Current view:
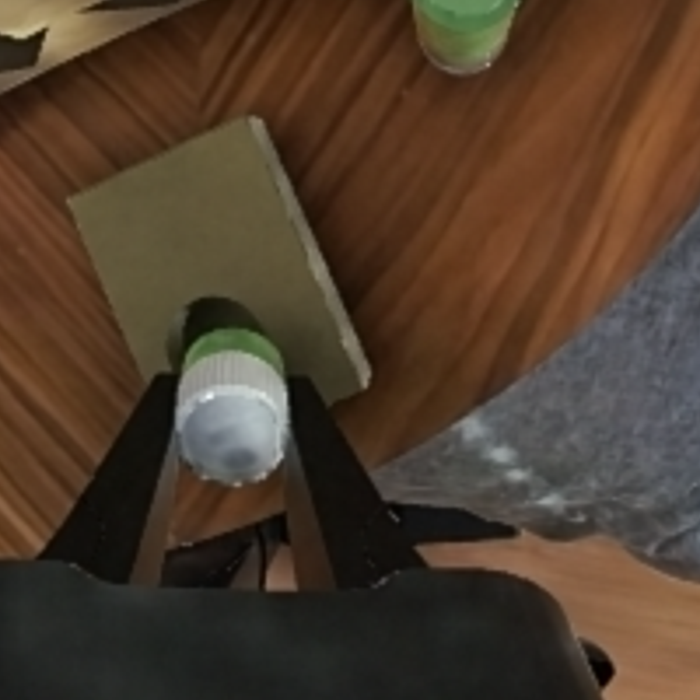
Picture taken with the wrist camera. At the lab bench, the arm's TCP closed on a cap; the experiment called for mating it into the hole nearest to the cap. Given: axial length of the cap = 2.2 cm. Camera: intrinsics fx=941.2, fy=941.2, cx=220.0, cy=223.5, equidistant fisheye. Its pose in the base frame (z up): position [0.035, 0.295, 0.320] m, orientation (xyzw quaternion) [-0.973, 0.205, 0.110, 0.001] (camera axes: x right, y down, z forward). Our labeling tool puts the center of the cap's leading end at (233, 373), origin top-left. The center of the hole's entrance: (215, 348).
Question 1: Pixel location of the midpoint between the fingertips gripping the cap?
(222, 392)
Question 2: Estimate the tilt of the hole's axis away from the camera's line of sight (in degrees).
16°
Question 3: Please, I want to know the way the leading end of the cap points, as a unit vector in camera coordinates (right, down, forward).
[0.02, -0.39, 0.92]
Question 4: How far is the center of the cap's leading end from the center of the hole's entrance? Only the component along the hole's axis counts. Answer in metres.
0.0139 m
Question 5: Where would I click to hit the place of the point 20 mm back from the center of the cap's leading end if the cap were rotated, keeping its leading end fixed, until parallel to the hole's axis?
(208, 397)
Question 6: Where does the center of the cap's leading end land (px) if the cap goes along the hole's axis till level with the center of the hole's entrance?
(247, 359)
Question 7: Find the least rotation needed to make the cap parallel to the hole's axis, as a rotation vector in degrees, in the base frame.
[-23, -1, 0]
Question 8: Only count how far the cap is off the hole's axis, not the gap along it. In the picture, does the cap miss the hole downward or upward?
It misses downward in the picture.
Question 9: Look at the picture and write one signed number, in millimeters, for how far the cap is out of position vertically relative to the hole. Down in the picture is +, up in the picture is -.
+1.8 mm
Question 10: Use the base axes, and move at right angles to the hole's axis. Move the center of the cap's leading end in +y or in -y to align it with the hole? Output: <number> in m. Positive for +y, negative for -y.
0.0043
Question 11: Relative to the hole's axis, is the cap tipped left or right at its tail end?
right
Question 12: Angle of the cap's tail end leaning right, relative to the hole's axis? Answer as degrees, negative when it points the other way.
10
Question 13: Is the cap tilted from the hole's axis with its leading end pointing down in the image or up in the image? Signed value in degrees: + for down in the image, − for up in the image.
-20
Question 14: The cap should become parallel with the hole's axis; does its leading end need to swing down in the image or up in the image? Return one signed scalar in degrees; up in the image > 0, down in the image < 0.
-20
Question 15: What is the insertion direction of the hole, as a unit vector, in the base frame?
[0.00, 0.00, -1.00]
